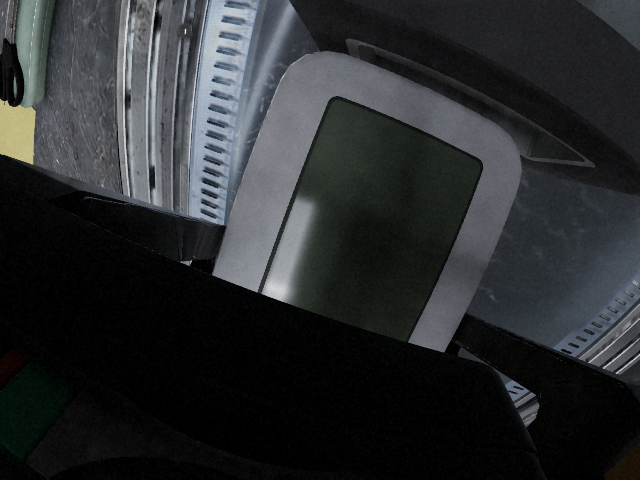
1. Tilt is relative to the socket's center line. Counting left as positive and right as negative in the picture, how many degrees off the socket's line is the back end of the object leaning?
-2.1°
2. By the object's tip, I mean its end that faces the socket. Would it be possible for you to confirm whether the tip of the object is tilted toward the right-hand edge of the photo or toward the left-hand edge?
It is tilted toward the left-hand edge.
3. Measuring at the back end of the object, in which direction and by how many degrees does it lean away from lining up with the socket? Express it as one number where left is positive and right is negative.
-2.1°
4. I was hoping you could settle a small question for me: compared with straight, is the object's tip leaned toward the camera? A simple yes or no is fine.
No
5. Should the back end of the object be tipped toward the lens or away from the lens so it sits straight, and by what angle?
Away from the lens, 7.4°
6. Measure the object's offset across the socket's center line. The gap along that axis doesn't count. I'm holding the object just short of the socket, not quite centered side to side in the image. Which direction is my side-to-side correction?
Rightward.
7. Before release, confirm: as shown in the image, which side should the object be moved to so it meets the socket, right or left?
Right
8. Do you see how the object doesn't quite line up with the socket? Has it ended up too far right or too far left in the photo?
It's ended up too far left.
